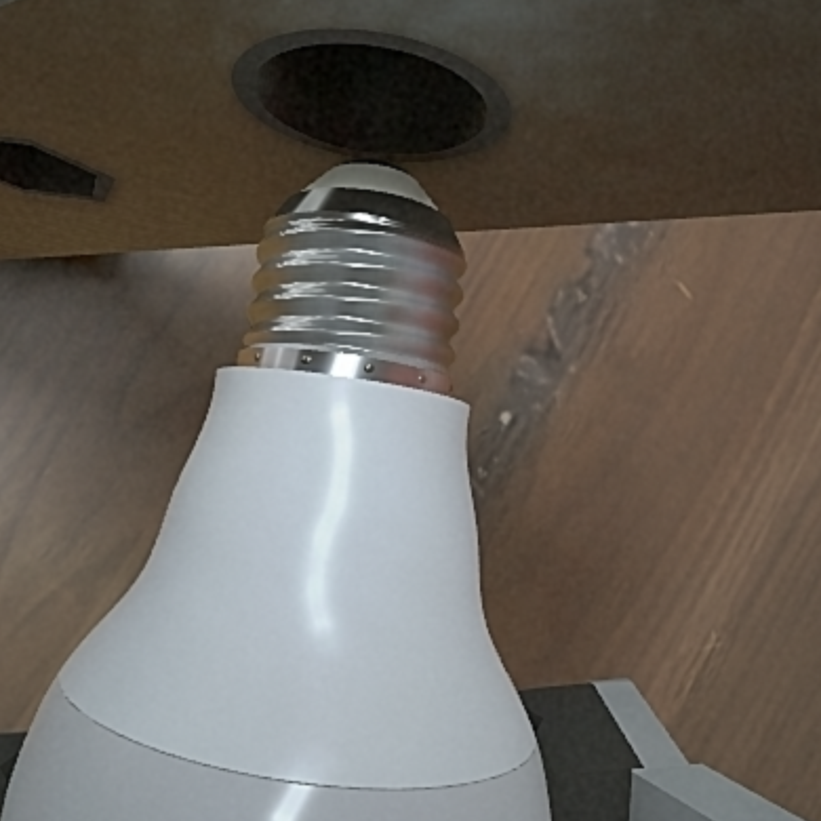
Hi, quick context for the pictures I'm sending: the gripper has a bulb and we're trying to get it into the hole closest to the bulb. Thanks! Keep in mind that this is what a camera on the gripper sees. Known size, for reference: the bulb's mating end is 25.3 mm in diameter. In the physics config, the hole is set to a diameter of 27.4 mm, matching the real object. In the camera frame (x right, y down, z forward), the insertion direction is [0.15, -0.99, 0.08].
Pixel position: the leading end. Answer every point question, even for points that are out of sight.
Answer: (375, 166)
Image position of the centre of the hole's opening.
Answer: (369, 106)
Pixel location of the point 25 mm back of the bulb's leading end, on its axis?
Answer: (346, 368)
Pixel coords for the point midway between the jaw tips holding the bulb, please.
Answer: (281, 745)
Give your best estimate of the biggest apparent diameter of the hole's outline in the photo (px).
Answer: 236 px
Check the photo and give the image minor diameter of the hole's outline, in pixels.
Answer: 106 px
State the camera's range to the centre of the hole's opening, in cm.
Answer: 9.9 cm
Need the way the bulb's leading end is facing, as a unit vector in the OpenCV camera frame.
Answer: [0.14, -0.99, 0.08]
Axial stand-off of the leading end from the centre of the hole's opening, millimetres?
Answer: 5.5 mm
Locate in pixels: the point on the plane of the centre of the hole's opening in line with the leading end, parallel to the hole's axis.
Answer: (381, 122)
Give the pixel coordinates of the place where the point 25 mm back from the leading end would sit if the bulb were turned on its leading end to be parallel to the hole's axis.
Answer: (344, 368)
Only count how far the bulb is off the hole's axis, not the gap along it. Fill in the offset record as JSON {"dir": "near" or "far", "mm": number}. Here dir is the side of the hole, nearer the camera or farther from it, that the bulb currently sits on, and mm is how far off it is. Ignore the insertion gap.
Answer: {"dir": "far", "mm": 3.9}
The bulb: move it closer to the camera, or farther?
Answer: Closer
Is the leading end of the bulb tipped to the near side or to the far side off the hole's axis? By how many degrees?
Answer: far side, 0.3°
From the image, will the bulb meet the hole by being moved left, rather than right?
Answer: Yes
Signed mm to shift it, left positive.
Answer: 1.7 mm
